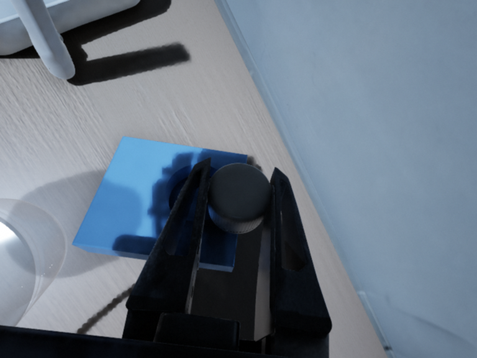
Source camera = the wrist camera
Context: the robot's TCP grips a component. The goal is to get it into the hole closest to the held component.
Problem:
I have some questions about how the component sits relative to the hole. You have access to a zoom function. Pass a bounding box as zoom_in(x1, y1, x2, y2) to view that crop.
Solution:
zoom_in(170, 90, 390, 310)
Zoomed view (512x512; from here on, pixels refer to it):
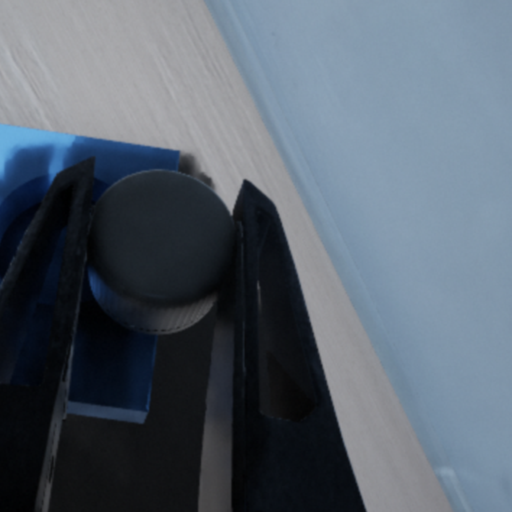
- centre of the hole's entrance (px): [64, 234]
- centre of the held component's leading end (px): [155, 268]
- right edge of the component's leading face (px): [221, 269]
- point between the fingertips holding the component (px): [166, 188]
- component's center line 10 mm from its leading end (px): [159, 250]
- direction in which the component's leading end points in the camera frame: [-0.08, 0.48, 0.88]
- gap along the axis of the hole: 2.2 mm
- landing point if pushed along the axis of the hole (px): [154, 272]
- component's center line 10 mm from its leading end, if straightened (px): [159, 249]
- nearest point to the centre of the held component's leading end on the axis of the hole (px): [63, 230]
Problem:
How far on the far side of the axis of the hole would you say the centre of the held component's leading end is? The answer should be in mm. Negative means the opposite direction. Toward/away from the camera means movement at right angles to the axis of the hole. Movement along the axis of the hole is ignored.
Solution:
-9.1
